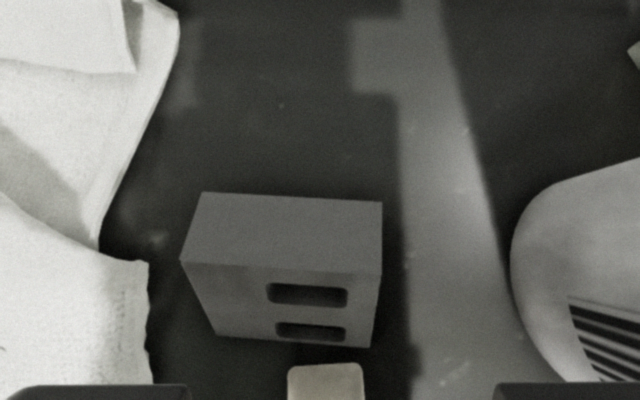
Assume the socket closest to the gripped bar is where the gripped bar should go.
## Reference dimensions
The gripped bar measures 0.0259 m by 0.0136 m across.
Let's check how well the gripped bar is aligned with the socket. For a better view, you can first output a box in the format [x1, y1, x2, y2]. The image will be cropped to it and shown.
[250, 210, 440, 400]
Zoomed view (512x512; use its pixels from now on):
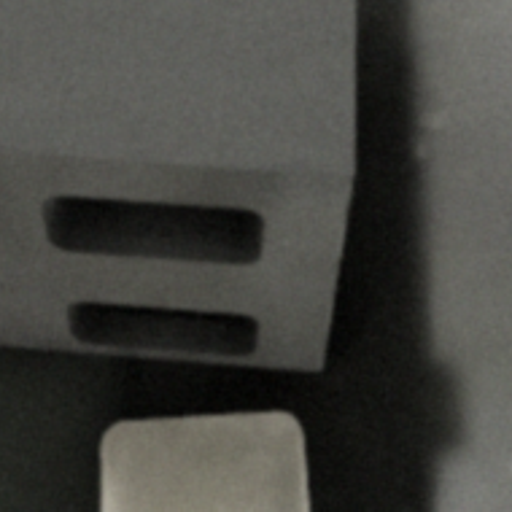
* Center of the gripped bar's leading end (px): (202, 421)
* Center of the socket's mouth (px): (162, 329)
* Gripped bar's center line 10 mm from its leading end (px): (207, 504)
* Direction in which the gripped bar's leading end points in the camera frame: [-0.05, -0.86, 0.51]
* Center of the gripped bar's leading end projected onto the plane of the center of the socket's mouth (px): (211, 325)
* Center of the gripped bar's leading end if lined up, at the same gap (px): (152, 424)

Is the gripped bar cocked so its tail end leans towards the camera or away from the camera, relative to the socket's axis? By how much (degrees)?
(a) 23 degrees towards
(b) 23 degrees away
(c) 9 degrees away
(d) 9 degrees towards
c

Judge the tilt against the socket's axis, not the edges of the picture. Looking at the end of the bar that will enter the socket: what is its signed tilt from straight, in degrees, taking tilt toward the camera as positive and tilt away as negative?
9°

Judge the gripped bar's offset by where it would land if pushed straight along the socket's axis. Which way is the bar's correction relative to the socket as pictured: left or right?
Left

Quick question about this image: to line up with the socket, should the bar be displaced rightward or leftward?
It should be displaced leftward.

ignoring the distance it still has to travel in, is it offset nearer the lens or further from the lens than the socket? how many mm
nearer the lens, 3.4 mm

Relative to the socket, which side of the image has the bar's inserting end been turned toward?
Left

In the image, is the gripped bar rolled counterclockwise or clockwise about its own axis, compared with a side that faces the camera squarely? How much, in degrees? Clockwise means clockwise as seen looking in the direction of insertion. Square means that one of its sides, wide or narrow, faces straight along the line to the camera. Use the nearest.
Counterclockwise, 5 degrees

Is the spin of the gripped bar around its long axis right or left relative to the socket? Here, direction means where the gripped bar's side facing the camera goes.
Left
